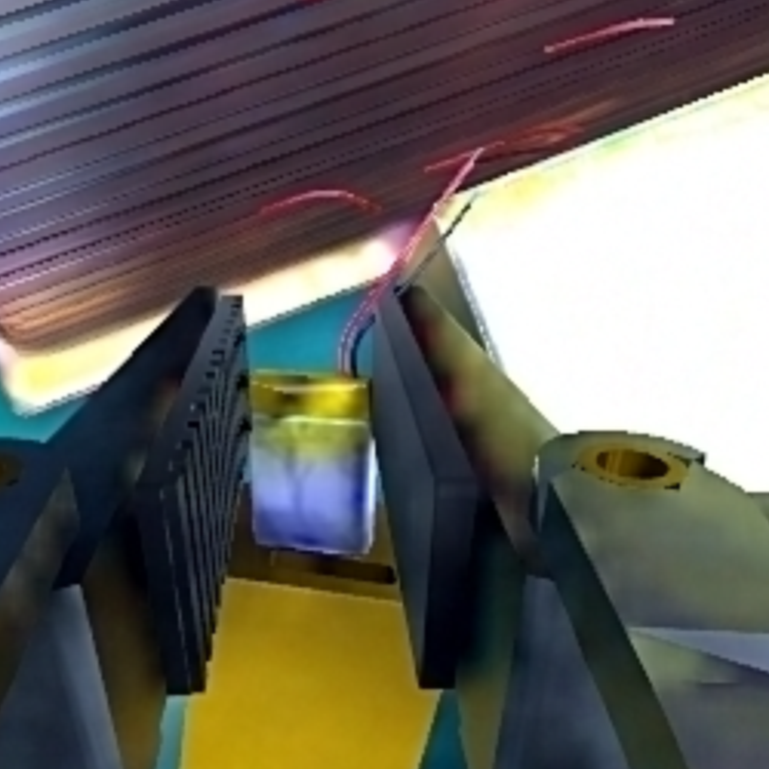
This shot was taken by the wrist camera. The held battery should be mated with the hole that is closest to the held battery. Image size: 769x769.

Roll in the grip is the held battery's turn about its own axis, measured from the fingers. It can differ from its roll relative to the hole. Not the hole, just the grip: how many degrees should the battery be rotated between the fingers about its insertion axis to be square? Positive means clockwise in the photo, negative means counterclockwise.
-15°
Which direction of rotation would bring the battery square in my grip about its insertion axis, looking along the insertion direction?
Counterclockwise
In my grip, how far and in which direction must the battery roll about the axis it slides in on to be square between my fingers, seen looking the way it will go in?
15° counterclockwise
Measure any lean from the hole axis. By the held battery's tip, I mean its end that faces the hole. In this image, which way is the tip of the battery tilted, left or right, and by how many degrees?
Right, 10 degrees
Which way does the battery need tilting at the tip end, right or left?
Left
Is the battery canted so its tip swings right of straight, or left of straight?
Right
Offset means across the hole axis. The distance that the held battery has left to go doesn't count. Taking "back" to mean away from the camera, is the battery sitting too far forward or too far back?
too far back
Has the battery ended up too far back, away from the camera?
Yes
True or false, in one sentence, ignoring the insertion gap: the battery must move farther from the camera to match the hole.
False, it must not move farther from the camera.
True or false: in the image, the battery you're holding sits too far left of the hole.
True
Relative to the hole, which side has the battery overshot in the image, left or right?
Left
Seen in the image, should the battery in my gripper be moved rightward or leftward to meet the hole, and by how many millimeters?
Rightward, 4.0 mm
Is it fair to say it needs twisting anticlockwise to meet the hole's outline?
Yes
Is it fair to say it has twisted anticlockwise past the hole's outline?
No
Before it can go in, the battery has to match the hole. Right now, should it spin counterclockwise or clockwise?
counterclockwise
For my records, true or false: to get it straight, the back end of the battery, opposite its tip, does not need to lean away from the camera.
False
